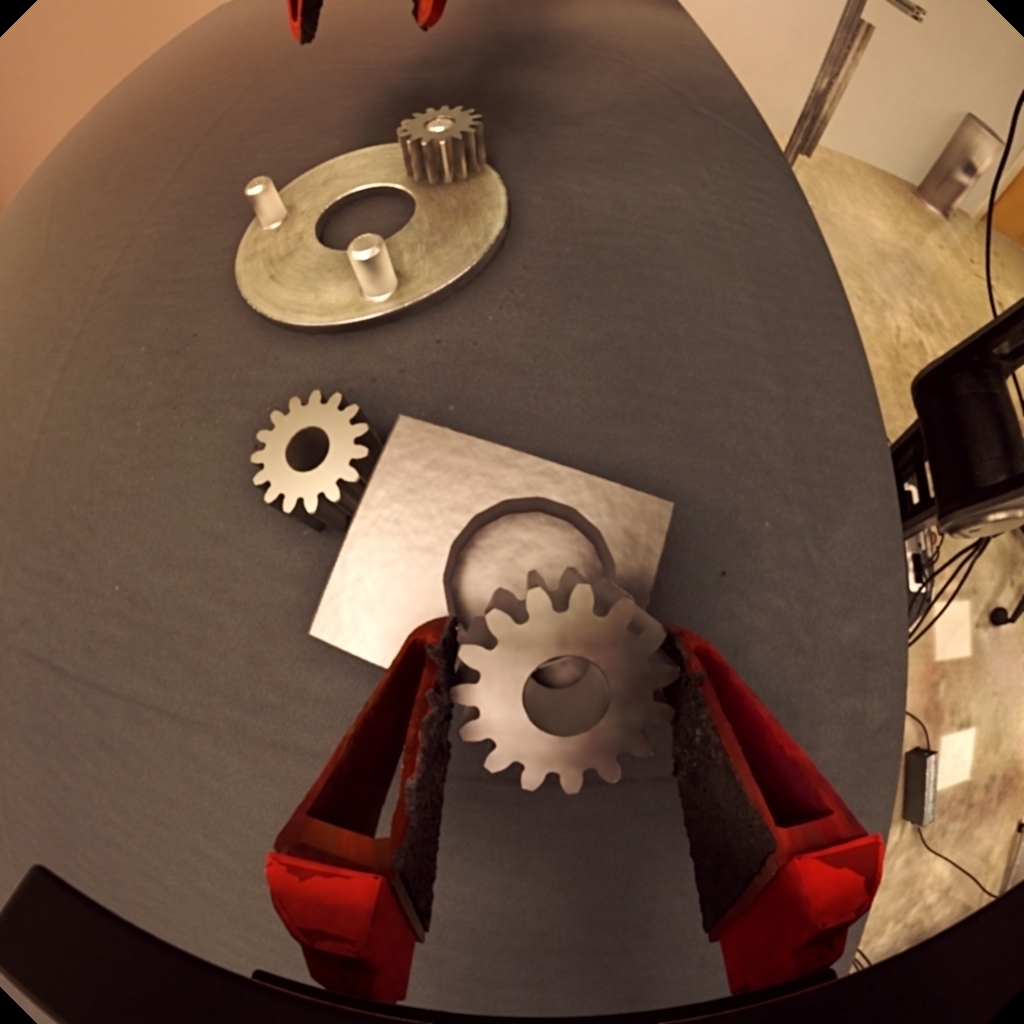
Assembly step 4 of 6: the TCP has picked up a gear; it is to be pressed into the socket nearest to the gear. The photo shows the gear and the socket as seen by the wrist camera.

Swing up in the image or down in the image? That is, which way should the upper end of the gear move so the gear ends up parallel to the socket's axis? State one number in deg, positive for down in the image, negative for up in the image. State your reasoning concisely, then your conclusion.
Lower end at (557, 657)
20 mm back along its center line: (564, 687)
If it were straight, that would be at (565, 661)
The difference has a component of 26.1 px down in the image
At about 5.23 px/mm, that's 26.1 / 5.23 = 5.0 mm
Its upper end leans asin(5.0 / 20) = 14° that way, so its lower end points up in the image
Answer: -14

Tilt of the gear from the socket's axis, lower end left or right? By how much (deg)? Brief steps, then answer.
Lower end at (557, 657)
20 mm back along its center line: (564, 687)
If it were straight, that would be at (565, 661)
The difference has a component of 1.0 px left
At about 5.31 px/mm, that's 1.0 / 5.31 = 0.2 mm
Its upper end leans asin(0.2 / 20) = 1° that way, so its lower end points right
Answer: 1° right

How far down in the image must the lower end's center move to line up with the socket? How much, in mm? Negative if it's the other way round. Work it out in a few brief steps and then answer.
Lower end at (557, 657), socket at (529, 580)
Gap along the axis ≈ 6.9 mm
Pushed straight in, it lands at (555, 656)
Its miss has a component of 76.7 px down in the image
Scale that way ≈ 4.07 px/mm
Offset = 76.7 / 4.07 = 18.8 mm
Answer: -18.8

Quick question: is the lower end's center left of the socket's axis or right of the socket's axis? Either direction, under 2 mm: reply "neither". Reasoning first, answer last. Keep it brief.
Lower end at (557, 657), socket at (529, 580)
Gap along the axis ≈ 6.9 mm
Pushed straight in, it lands at (555, 656)
Its miss has a component of 25.4 px right
Scale that way ≈ 4.1 px/mm
Offset = 25.4 / 4.1 = 6.2 mm
Answer: Right

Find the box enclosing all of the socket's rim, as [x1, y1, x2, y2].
[443, 496, 615, 668]

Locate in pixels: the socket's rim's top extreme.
(529, 496)

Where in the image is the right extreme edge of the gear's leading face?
(648, 654)

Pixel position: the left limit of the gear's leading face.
(465, 657)

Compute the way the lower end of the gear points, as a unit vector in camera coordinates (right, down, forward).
[0.03, 0.01, 1.00]

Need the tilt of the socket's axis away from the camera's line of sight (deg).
7
